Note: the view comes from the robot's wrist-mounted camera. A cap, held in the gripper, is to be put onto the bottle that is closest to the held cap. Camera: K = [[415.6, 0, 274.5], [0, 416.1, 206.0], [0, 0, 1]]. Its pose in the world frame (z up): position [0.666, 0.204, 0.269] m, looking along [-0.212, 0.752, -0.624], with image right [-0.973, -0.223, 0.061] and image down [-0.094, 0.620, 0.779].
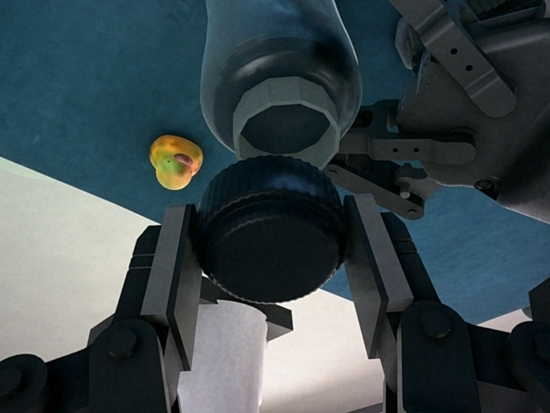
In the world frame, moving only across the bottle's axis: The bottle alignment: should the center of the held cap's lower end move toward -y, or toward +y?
-y
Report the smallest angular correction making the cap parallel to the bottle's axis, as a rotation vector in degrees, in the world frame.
[-12, -3, 0]
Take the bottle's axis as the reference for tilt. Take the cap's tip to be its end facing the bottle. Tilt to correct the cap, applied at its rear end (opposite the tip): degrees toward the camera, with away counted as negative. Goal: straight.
-12°
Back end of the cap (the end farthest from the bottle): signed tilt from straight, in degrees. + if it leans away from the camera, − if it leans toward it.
-12°
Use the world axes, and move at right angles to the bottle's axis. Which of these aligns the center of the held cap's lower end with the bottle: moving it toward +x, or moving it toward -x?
-x
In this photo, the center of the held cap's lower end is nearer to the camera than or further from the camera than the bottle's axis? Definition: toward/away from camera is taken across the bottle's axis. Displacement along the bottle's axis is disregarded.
further
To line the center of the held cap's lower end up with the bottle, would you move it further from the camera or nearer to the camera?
nearer
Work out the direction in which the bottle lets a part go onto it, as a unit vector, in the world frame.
[0.00, 0.00, -1.00]
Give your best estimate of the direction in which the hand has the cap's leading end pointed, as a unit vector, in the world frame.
[-0.06, 0.20, -0.98]
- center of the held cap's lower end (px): [269, 214]
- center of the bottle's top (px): [286, 144]
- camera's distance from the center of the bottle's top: 13.9 cm
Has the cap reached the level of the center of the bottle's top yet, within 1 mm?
no
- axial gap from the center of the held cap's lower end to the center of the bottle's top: 27.4 mm
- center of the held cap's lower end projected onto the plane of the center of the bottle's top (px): [265, 149]
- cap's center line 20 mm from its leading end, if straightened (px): [274, 274]
